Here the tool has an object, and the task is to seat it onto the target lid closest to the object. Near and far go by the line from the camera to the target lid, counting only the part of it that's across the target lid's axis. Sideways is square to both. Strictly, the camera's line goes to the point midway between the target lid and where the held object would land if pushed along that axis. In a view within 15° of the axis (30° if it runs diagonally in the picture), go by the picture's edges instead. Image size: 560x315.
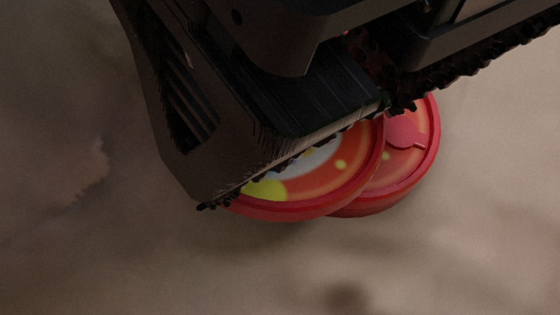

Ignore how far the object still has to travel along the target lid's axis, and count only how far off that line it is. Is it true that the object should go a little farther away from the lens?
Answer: Yes
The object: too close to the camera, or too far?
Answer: Too close
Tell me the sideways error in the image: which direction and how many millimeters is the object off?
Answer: Left, 13 mm
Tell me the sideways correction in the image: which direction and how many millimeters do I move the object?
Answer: Right, 13 mm
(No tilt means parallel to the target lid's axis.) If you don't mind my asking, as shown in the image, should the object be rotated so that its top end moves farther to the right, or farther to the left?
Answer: Its top end should move 4.3° farther to the right.
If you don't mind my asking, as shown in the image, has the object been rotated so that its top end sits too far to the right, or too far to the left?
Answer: Its top end sits 4.3° too far to the left.
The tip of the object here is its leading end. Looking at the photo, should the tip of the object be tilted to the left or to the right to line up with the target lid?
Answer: To the left.
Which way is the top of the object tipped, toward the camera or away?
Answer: away
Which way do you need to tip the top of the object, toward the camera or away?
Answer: toward
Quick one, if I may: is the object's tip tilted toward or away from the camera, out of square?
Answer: Toward
